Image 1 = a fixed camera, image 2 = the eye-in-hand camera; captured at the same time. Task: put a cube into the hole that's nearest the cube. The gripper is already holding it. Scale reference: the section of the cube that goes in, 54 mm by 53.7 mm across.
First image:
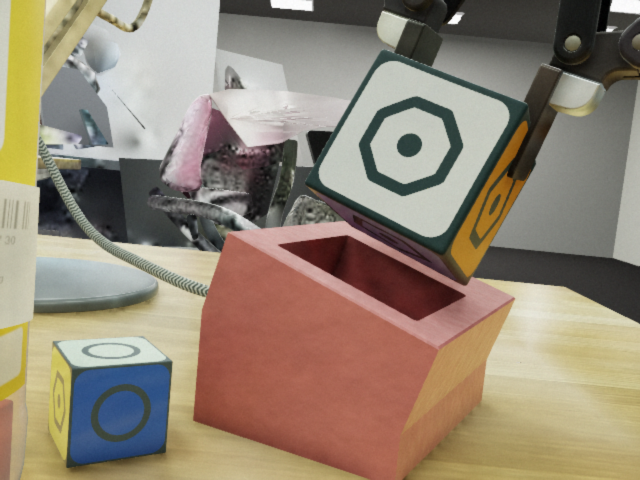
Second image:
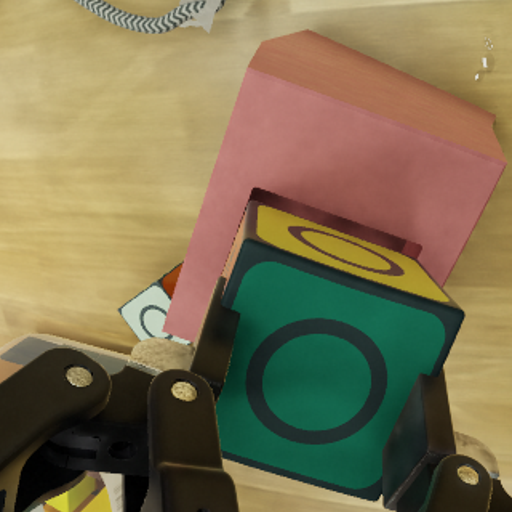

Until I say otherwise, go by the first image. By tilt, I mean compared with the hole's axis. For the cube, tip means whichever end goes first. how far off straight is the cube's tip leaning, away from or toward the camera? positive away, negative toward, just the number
-19°
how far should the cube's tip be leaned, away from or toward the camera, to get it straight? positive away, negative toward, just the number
+19°
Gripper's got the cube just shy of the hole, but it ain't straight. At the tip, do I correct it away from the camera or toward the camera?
Away
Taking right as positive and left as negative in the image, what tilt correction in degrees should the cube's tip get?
8°
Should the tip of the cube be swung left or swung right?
It should be swung right.
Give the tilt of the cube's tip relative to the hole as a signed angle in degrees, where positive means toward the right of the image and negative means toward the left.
-8°
